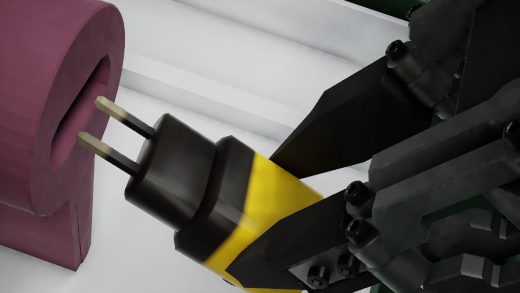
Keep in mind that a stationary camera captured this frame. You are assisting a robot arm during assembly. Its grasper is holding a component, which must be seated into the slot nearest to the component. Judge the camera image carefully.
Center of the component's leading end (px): (86, 116)
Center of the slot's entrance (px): (81, 111)
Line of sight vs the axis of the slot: 73°
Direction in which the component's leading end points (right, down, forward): [-0.81, -0.53, -0.26]
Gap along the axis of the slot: 2.6 mm
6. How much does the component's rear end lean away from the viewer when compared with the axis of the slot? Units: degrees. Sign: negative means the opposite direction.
21
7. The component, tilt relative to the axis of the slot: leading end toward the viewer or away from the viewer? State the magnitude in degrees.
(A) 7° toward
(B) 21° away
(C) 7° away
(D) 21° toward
D
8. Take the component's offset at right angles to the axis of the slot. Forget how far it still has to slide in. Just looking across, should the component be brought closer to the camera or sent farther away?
farther away
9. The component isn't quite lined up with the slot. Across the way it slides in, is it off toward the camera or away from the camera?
toward
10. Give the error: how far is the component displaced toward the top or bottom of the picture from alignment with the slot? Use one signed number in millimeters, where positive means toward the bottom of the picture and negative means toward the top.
+0.7 mm
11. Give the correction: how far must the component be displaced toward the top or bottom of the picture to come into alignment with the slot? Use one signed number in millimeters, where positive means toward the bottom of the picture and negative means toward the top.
-0.7 mm
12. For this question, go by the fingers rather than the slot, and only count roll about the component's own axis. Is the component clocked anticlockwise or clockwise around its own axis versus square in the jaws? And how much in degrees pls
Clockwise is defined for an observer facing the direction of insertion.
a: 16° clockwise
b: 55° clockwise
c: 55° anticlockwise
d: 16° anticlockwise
a
